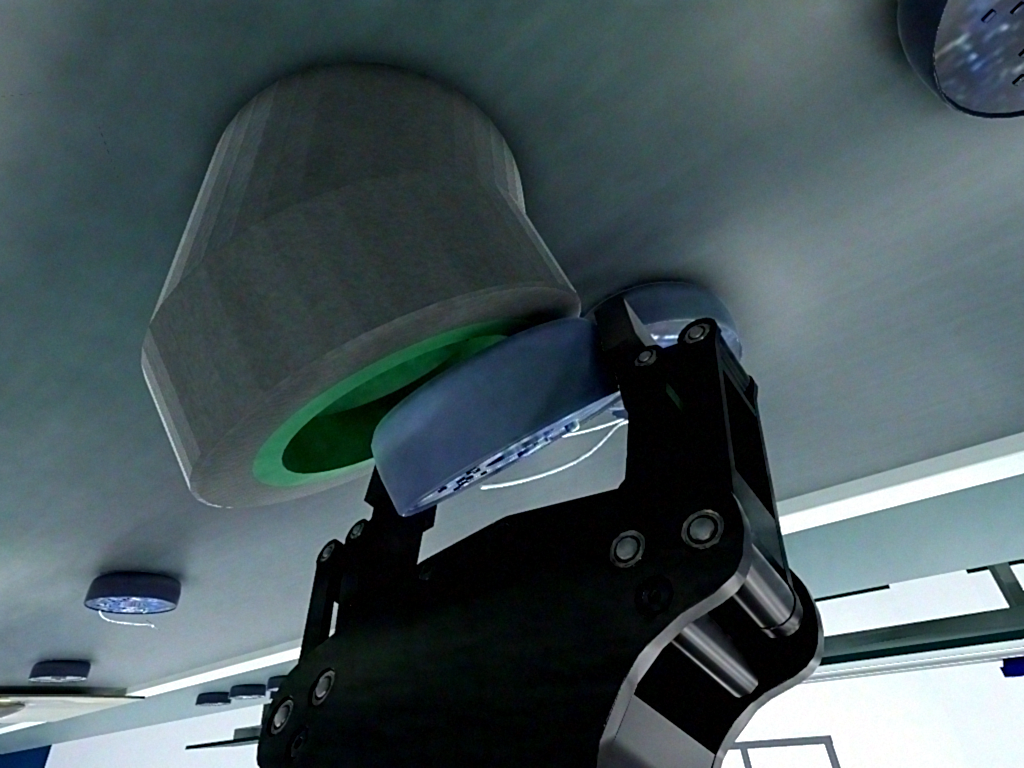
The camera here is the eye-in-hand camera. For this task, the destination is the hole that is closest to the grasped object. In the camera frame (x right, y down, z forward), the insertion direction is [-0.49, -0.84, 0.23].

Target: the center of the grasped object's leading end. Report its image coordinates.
[483, 381]

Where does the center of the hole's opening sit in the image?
[410, 409]

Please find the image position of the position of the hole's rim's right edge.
[521, 349]

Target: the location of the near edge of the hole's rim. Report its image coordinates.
[378, 374]

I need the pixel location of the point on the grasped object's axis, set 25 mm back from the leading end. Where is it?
[531, 468]

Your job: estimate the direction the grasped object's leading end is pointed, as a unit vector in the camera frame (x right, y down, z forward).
[-0.48, -0.86, 0.18]

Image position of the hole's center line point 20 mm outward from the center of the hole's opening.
[445, 475]

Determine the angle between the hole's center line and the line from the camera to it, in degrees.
74 degrees

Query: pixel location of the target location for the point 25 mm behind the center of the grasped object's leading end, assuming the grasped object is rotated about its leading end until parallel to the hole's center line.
[532, 467]

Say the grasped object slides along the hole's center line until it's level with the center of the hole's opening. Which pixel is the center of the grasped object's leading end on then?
[473, 365]

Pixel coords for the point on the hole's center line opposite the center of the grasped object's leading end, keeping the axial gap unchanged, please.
[419, 424]

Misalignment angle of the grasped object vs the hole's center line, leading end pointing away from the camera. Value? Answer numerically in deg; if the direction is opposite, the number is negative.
-3

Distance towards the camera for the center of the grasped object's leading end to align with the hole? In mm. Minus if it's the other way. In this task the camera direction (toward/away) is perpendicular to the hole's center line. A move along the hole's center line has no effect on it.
-7.6

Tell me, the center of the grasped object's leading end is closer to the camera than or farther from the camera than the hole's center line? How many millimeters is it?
closer, 7.6 mm
